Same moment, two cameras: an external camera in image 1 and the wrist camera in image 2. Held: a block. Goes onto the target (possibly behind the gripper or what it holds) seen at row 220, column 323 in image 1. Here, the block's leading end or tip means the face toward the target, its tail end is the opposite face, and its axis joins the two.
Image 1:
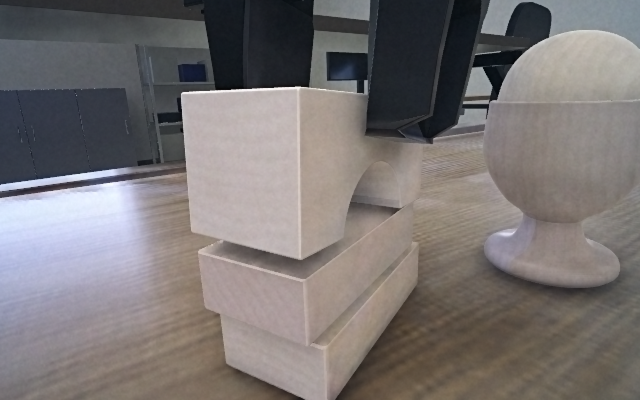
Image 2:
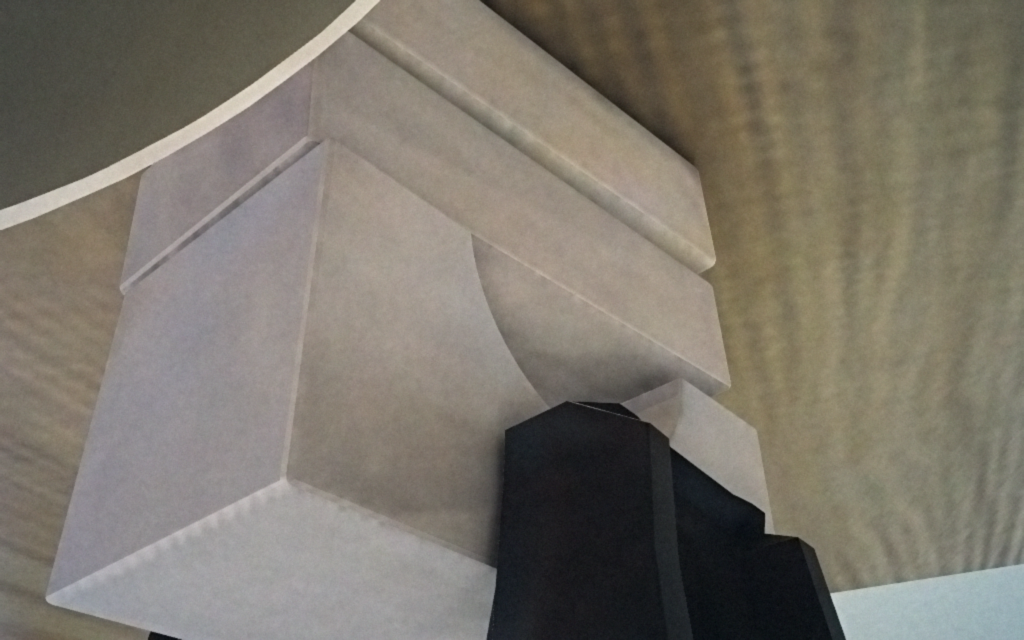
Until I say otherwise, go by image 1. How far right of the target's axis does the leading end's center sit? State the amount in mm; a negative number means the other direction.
1
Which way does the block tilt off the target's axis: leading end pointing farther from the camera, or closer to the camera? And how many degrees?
3 degrees closer
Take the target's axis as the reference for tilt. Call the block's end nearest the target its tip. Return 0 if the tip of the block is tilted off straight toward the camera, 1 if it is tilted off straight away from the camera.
0
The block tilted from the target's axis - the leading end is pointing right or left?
left
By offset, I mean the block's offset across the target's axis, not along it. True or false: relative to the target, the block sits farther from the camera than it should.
False
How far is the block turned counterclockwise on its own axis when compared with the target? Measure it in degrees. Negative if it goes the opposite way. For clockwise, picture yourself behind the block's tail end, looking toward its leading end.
-1
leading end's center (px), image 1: (325, 213)
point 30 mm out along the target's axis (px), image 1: (319, 103)
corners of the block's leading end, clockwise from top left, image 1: (190, 233), (337, 188), (420, 198), (301, 261)
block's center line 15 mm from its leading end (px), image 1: (325, 154)
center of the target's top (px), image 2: (457, 347)
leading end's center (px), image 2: (474, 366)
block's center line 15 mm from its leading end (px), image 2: (472, 502)
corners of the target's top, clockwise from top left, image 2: (110, 295), (311, 133), (737, 389), (543, 471)
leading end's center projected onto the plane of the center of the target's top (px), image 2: (473, 345)
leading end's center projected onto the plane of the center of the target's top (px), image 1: (325, 222)
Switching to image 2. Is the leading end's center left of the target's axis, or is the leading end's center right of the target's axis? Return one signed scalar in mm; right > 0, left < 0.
2
